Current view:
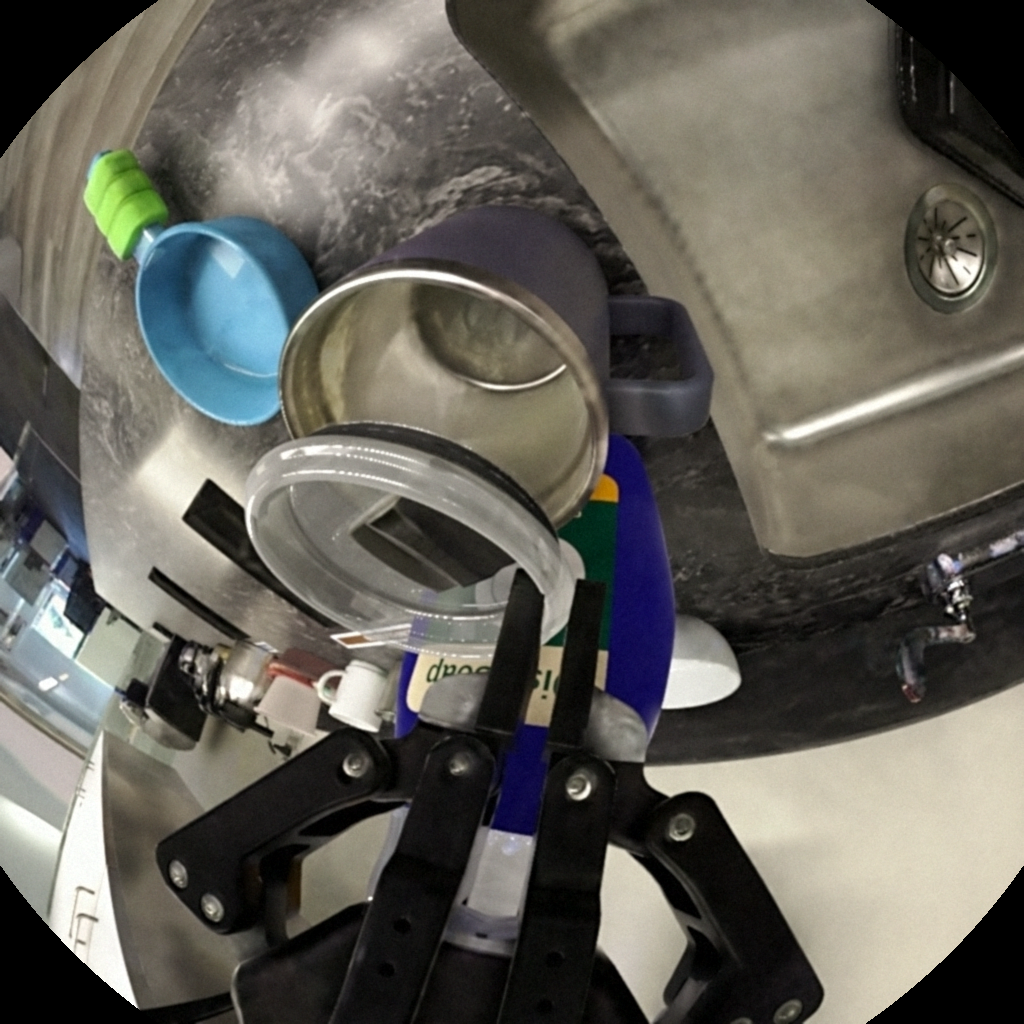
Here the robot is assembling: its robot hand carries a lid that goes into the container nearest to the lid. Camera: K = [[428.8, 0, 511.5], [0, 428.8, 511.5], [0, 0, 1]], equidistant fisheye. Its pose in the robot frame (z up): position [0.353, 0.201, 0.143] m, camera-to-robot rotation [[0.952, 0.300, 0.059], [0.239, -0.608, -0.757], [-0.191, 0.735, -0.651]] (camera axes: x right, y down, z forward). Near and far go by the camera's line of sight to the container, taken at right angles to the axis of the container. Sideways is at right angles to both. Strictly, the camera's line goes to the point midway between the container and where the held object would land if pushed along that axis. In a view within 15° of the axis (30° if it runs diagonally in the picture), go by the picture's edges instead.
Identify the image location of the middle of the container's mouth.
(425, 442)

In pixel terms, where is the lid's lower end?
(415, 532)

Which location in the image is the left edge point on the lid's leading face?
(288, 473)

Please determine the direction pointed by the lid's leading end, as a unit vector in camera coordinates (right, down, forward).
[0.18, -0.75, 0.64]

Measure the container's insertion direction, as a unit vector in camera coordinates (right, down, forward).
[0.19, -0.73, 0.65]

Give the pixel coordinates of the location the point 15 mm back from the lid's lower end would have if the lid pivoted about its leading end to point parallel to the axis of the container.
(396, 577)

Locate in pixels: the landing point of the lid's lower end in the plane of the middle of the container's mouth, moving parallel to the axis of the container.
(429, 499)

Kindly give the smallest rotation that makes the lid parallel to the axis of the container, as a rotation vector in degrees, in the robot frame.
[-1, -1, 0]

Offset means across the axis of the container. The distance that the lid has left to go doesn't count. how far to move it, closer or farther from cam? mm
closer, 20 mm

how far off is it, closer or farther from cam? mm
farther, 20 mm

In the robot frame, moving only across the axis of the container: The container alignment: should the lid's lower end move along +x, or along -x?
-x

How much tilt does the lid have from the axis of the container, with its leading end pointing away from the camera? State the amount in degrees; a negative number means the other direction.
-1

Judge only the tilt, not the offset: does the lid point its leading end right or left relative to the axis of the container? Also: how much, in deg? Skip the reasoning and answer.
Left, 1 degree

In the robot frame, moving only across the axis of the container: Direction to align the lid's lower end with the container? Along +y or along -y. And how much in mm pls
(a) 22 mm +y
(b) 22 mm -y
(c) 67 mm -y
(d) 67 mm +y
a

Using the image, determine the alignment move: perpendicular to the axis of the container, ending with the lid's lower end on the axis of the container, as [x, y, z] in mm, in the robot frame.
[-3.3, 21.5, 0.0]

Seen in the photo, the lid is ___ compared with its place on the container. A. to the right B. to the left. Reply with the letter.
A

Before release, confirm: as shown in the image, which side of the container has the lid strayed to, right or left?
Right
